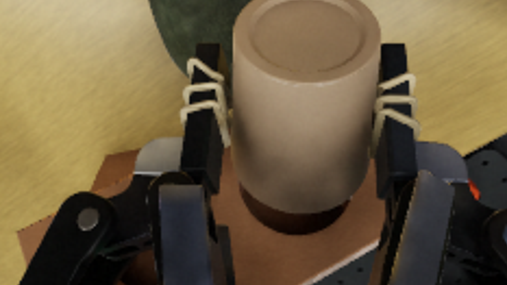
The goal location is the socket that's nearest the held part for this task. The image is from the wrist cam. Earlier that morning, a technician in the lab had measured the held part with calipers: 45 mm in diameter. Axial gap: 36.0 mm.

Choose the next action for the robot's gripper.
Tilt the held part's back end 3 deg right and 14 deg closer to the camera, pivoting on its leading end. Shift the held part 0.19 cm farther from the camera. Then guide it straight in.

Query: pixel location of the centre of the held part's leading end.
(300, 150)

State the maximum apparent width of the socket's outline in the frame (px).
116

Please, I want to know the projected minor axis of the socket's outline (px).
112

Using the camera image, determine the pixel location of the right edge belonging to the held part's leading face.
(369, 159)

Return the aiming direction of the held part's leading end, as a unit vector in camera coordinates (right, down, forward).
[0.03, 0.64, 0.76]

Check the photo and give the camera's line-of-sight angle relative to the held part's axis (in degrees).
33

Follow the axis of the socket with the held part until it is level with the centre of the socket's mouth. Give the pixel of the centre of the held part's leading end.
(295, 180)
